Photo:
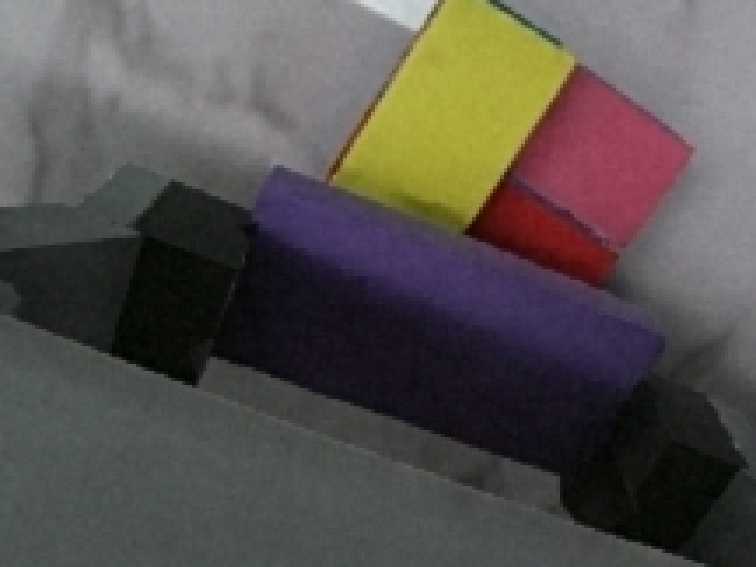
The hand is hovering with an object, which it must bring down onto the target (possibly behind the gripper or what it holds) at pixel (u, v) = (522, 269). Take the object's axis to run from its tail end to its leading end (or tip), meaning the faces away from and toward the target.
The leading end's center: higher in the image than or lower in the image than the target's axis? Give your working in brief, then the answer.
Leading end at (435, 316), target at (522, 269)
Gap along the axis ≈ 35.6 mm
Pushed straight on, it lands at (427, 241)
Its miss has a component of 28.8 px up in the image
Scale that way ≈ 6.62 px/mm
Offset = 28.8 / 6.62 = 4.4 mm
Final answer: Higher
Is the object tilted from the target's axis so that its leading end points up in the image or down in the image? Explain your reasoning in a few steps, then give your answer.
Leading end at (435, 316)
10 mm back along its center line: (438, 362)
If it were straight, that would be at (438, 349)
The difference has a component of 13.8 px down in the image
At about 9.83 px/mm, that's 13.8 / 9.83 = 1.4 mm
Its tail end leans asin(1.4 / 10) = 8° that way, so its leading end points up in the image
Final answer: Up
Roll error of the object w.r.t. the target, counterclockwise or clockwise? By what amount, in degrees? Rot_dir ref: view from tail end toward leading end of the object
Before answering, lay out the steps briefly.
Across its leading end, its midline runs from (242, 246) to (611, 382)
Matched to the target, that would run from (255, 216) to (594, 406)
So it's rolled about 9° counterclockwise
Final answer: Counterclockwise, 9 degrees
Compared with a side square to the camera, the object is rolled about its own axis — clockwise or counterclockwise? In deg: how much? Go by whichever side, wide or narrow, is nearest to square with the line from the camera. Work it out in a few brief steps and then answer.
Across its leading end, its midline runs from (242, 246) to (611, 382)
Square to the camera, that would run from (235, 332) to (635, 302)
So it's rolled about 27° clockwise
Final answer: Clockwise, 27 degrees
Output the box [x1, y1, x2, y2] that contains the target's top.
[420, 171, 622, 361]
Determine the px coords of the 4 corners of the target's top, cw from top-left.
(494, 171), (622, 256), (548, 361), (420, 283)
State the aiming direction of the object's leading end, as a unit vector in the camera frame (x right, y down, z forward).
[-0.04, -0.50, 0.86]
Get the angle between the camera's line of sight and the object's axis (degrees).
26 degrees
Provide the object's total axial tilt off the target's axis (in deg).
8 degrees
